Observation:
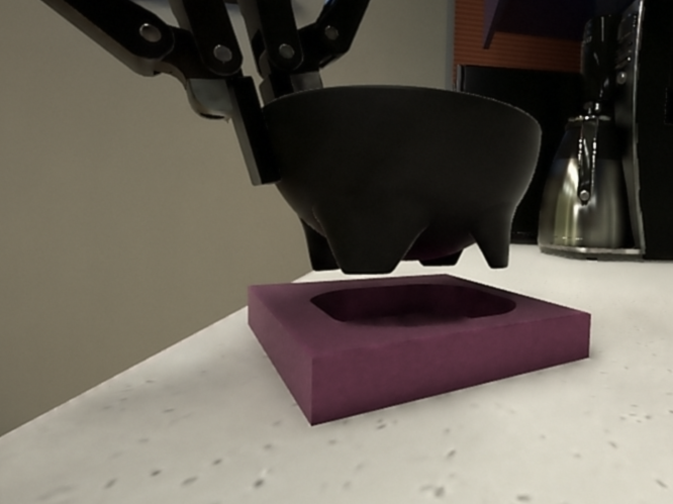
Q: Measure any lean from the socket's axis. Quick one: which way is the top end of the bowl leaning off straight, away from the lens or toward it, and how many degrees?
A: Away from the lens, 5.7°

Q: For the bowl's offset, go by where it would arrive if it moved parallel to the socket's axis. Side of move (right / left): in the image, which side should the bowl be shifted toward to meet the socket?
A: Right

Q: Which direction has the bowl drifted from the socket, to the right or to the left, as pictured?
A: It has drifted to the left.

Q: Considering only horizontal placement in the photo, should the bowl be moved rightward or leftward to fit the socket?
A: It should be moved rightward.

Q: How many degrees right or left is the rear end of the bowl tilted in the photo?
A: 2.2° left.

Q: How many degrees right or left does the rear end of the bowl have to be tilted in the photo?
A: 2.2° right.
